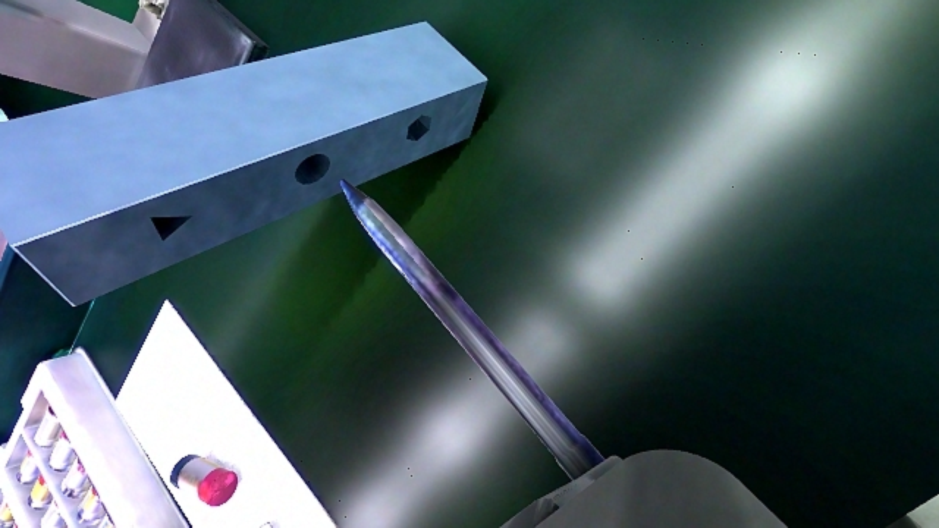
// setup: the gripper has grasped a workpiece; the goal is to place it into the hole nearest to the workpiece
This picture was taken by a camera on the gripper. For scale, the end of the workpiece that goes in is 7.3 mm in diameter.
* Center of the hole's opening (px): (312, 169)
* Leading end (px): (342, 181)
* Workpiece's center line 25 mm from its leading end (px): (388, 236)
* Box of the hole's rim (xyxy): [294, 154, 330, 184]
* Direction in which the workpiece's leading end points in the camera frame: [-0.64, -0.71, 0.29]
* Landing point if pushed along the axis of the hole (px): (326, 162)
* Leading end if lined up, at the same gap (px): (328, 188)

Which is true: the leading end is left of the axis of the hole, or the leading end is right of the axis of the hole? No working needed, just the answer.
Right

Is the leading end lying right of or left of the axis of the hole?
Right

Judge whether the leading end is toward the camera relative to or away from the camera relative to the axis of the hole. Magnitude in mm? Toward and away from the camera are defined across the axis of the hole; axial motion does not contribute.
1.5 mm away

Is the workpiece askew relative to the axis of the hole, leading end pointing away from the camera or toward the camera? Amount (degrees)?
1° away
